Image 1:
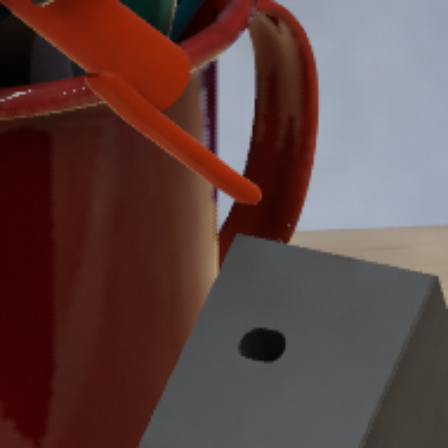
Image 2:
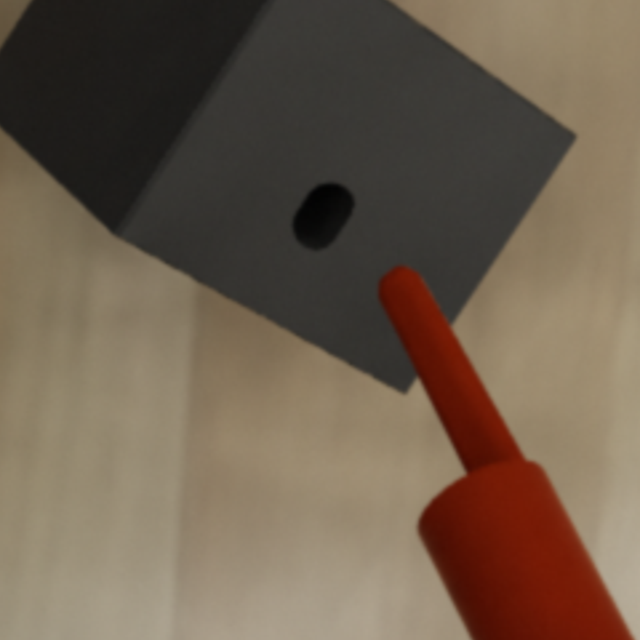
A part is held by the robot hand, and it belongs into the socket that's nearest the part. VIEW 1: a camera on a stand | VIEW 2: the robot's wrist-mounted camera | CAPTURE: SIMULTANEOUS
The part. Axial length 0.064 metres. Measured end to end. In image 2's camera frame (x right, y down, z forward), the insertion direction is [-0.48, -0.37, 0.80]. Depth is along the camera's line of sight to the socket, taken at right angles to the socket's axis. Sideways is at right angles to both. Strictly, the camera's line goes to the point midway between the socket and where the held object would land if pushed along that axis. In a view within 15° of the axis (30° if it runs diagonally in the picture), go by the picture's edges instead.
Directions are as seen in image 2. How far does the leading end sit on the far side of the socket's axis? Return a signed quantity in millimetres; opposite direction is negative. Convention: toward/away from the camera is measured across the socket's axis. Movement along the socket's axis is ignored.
-7.6
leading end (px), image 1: [254, 199]
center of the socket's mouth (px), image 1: [262, 344]
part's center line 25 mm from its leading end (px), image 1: [137, 110]
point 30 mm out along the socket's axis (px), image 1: [217, 208]
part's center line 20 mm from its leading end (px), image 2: [504, 485]
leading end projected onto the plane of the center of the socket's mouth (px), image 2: [262, 174]
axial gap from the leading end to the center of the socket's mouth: 22.0 mm
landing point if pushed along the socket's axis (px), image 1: [286, 299]

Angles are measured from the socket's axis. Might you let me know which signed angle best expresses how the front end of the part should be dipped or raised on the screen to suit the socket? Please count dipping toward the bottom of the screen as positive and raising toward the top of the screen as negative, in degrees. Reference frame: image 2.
+20°

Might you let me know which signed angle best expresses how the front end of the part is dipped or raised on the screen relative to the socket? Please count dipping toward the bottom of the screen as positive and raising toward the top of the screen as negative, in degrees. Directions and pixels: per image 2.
-20°

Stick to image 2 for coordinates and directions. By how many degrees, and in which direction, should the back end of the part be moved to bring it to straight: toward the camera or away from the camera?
15°, toward the camera

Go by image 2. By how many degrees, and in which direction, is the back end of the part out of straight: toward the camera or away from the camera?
15°, away from the camera
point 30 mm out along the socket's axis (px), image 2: [511, 360]
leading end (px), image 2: [392, 274]
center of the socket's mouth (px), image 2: [322, 215]

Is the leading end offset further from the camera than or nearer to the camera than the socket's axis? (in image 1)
further

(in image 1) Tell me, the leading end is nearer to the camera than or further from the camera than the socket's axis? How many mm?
5.9 mm further

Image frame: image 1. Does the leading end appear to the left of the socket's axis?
no
